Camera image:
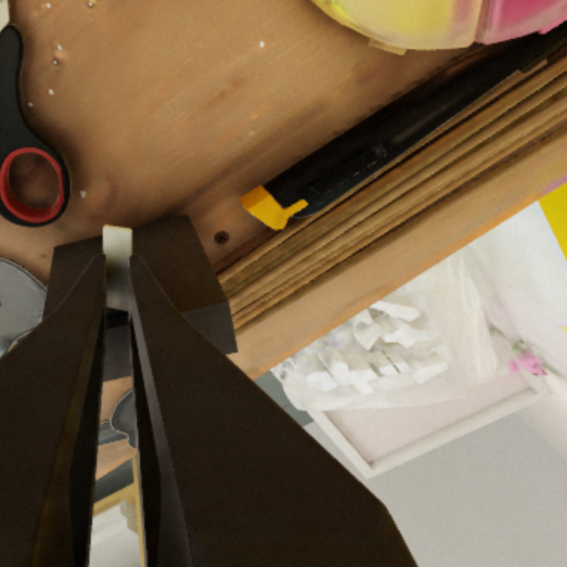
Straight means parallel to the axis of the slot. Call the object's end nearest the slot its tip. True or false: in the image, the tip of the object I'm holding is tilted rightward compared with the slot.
False
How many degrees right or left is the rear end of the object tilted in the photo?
13° right.
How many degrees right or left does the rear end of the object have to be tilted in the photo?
13° left.
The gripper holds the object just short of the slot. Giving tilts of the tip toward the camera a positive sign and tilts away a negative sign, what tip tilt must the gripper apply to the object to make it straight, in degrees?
+4°
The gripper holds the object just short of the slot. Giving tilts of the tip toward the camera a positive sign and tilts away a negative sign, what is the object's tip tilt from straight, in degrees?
-4°
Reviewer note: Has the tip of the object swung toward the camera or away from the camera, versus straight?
The tip has swung 4° away from the camera.
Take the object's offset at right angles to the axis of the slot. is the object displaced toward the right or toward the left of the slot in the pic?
toward the right
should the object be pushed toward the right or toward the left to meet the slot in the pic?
toward the left
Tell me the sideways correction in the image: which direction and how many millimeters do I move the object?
Left, 0.8 mm
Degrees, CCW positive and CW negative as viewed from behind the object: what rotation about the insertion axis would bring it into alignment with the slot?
20°
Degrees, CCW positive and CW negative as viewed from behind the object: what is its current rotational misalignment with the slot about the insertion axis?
-20°
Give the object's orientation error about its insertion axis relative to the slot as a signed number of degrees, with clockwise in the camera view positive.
20°
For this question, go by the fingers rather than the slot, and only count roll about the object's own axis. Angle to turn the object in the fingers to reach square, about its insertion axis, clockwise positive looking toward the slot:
-16°
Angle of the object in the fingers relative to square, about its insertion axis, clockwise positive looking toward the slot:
+16°
